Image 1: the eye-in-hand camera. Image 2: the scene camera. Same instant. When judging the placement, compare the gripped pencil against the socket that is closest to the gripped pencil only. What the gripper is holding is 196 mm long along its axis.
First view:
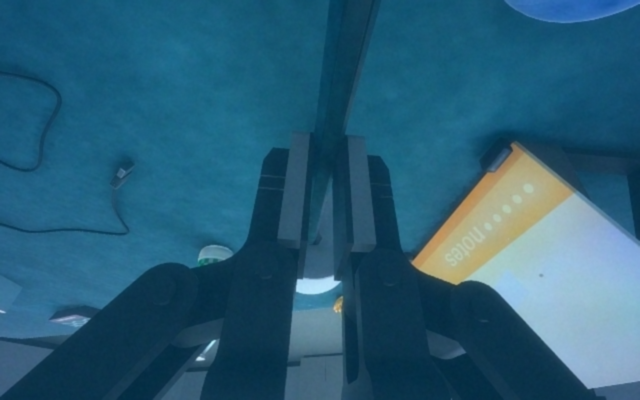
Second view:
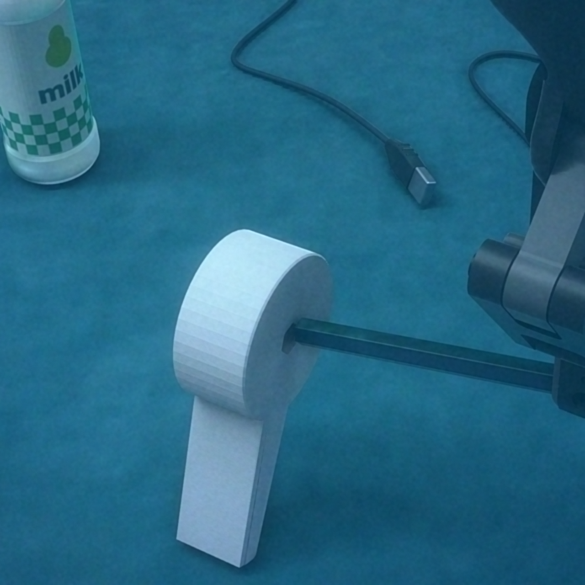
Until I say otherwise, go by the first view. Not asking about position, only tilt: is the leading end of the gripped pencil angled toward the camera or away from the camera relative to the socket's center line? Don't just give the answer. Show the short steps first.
If it were straight, the gripped pencil would be seen about 28° from end-on
It's seen about 16° from end-on
Its back end leans 28 - 16 = 12° toward the camera, so its leading end points away from the camera
=> Away
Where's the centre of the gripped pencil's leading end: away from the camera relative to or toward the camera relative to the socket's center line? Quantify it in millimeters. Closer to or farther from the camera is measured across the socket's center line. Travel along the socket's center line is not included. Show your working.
The first view: leading end at (308, 238), socket at (313, 237)
The second view: leading end at (301, 331), socket at (290, 338)
Let g be the gap along the axis, d the offset away from the first view's camera, and s the offset to the right in the first view
s ≈ -2.5 mm
In the first view it looks -0.6 mm out along the axis: 0.48 g + 0.88 d + 0.01 s = -0.6
In the second view it looks 2.1 mm out along the axis: 0.92 g + 0.29 d - 0.27 s = 2.1
Solving: g = 2.1 mm, d = -1.8 mm
=> Toward, 1.8 mm
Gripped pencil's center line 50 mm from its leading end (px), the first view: (314, 208)
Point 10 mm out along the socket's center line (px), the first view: (314, 229)
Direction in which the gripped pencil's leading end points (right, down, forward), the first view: [-0.08, 0.37, 0.92]
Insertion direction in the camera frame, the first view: [-0.09, 0.57, 0.81]
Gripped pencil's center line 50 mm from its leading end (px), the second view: (450, 359)
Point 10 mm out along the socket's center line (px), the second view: (320, 349)
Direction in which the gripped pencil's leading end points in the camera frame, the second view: [-0.82, -0.14, 0.55]
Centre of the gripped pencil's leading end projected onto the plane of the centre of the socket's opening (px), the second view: (294, 328)
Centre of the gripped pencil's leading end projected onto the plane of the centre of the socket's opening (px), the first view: (308, 239)
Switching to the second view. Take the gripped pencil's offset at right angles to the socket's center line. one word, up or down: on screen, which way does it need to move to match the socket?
down
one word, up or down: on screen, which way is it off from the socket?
up
